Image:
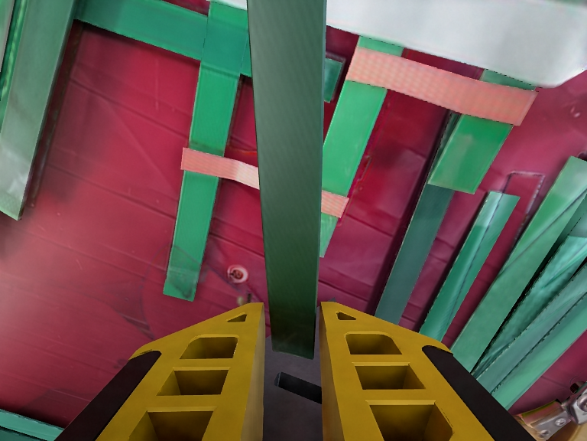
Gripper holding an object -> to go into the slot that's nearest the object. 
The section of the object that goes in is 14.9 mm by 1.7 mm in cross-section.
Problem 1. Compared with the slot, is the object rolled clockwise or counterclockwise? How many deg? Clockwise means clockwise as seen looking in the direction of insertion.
0°
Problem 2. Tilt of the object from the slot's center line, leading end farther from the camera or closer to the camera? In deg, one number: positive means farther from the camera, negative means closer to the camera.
9
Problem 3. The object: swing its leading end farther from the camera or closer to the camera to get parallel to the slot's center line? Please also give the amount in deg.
closer, 9°
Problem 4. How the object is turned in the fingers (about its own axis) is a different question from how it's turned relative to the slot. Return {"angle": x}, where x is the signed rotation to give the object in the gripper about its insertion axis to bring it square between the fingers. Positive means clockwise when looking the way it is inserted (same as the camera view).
{"angle": -20}
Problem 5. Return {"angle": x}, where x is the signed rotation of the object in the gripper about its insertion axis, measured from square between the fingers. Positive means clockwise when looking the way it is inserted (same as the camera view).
{"angle": 20}
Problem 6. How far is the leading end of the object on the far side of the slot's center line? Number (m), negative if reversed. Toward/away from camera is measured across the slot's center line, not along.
-0.008
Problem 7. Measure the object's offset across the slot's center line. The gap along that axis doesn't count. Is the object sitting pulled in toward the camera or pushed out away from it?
Pulled in toward the camera, 8 mm.
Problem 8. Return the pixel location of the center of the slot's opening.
(300, 387)
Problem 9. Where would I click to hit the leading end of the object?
(292, 354)
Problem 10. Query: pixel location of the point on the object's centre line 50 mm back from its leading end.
(285, 219)
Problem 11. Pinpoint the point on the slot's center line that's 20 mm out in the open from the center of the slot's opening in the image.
(309, 346)
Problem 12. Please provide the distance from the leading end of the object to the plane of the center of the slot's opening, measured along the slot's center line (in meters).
0.023 m
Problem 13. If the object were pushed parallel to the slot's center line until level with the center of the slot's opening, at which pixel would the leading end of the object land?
(283, 404)
